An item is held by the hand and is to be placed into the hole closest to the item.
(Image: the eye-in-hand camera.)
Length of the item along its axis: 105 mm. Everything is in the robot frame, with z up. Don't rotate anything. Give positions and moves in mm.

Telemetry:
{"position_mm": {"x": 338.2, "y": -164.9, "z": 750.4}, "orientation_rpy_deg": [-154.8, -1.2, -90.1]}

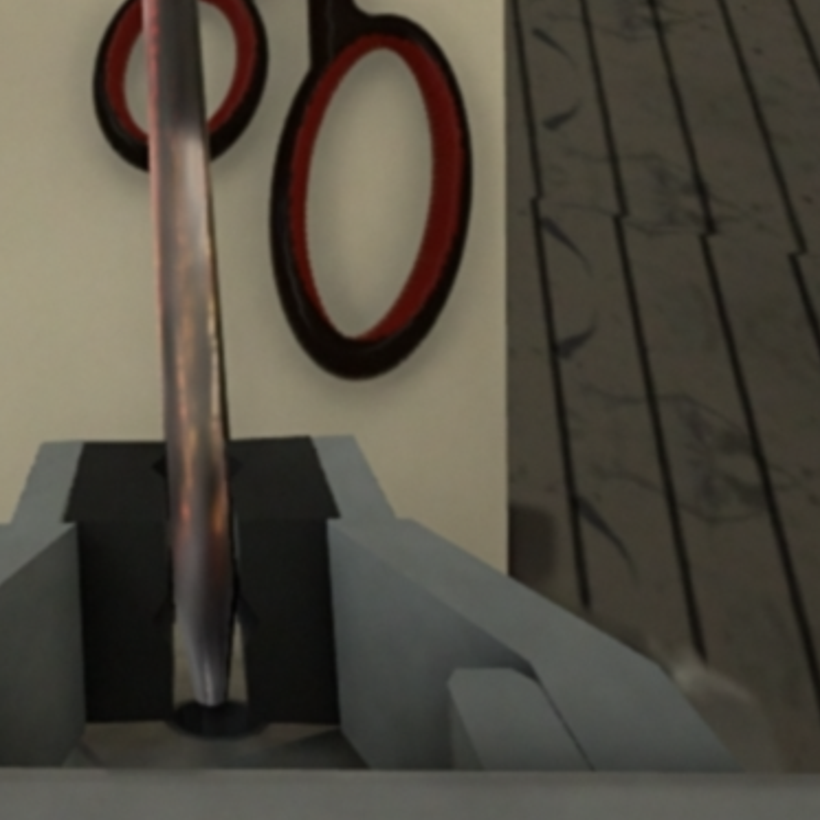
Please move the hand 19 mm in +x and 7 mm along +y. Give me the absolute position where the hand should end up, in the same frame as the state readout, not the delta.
{"x": 357.2, "y": -157.9, "z": 750.4}
